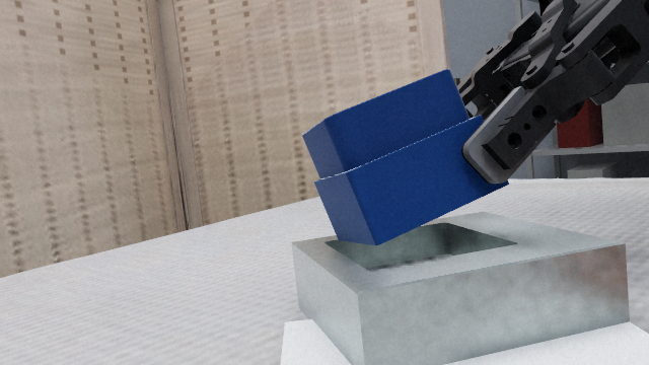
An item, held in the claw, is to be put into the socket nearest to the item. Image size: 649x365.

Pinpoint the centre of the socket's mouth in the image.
(412, 242)
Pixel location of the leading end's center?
(416, 214)
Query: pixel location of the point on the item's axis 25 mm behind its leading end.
(395, 163)
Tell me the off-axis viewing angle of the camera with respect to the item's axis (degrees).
82
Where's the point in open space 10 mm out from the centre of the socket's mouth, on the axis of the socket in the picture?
(410, 221)
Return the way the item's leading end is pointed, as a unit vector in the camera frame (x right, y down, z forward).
[0.39, 0.92, 0.03]
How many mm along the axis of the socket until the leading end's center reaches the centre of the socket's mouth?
13.7 mm
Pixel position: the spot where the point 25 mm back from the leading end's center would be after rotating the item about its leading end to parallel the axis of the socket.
(411, 159)
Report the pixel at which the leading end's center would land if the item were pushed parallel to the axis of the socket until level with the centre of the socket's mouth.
(419, 243)
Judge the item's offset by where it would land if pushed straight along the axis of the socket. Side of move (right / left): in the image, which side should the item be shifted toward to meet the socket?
Left
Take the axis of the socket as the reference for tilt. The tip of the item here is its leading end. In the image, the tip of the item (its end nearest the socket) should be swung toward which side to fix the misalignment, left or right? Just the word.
left
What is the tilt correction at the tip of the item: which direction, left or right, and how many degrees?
Left, 17°
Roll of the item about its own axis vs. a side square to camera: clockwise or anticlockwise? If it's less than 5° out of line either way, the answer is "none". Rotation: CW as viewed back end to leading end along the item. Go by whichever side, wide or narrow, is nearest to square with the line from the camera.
Anticlockwise
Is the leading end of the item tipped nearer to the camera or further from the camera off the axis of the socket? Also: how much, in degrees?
1° nearer
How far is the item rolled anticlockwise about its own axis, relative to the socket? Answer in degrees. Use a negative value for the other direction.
0
